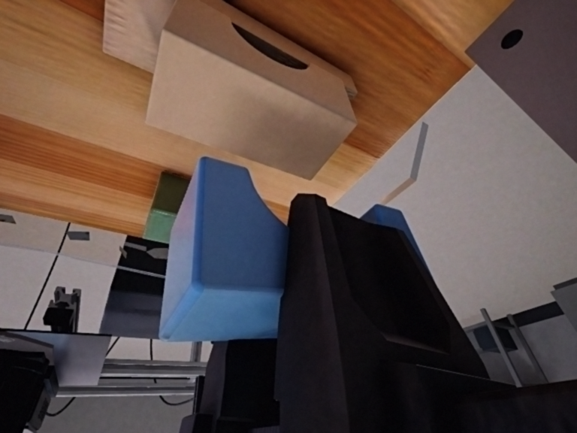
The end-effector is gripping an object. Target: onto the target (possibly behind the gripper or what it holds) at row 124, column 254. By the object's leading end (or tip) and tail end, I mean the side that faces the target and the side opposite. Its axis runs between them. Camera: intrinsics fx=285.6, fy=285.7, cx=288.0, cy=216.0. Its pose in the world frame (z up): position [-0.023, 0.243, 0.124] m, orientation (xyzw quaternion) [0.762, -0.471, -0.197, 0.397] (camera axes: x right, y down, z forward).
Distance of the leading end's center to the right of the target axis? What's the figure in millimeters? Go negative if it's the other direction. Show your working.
Leading end at (292,218), target at (254,124)
Gap along the axis ≈ 29.8 mm
Pushed straight on, it lands at (285,150)
Its miss has a component of 29.2 px to the right
Scale that way ≈ 3.0 px/mm
Offset = 29.2 / 3.0 = 9.7 mm
Final answer: 9.7
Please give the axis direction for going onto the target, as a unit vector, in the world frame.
[0.00, 0.00, -1.00]
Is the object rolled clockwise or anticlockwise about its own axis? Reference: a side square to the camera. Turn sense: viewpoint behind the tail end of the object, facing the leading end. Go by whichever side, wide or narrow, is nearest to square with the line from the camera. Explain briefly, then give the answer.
Across its leading end, its midline runs from (183,195) to (370,233)
Square to the camera, that would run from (189,237) to (397,198)
So it's rolled about 36° clockwise
Final answer: clockwise
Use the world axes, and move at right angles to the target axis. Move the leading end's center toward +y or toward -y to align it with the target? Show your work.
Move to the right ≈ -9.7 mm, along [0.48, -0.88, 0.00]
Move away from the viewer ≈ -11.0 mm, along [-0.88, -0.48, 0.00]
y: -9.7 × -0.88 + -11.0 × -0.48 = 13.8 mm
Final answer: +y
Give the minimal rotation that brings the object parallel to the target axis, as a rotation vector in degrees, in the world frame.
[-5, 0, 0]
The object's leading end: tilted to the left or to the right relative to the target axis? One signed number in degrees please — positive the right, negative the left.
-4
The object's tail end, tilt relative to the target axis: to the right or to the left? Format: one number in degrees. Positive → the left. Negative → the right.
-4
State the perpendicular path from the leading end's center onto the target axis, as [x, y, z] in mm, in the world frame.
[5.0, 13.8, 0.0]
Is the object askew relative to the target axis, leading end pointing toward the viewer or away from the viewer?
toward
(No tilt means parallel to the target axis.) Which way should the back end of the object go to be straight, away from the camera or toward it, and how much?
Toward the camera, 2 degrees.
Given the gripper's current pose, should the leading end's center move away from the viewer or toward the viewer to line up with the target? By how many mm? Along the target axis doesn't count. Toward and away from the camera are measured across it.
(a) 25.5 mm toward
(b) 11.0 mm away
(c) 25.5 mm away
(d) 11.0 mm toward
d
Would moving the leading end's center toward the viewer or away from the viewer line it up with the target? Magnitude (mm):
toward, 11.0 mm
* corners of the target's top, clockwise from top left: (159,26), (360,124), (311,182), (142,124)
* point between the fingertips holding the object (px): (300,248)
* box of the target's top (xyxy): [142, 26, 360, 182]
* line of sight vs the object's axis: 56 degrees
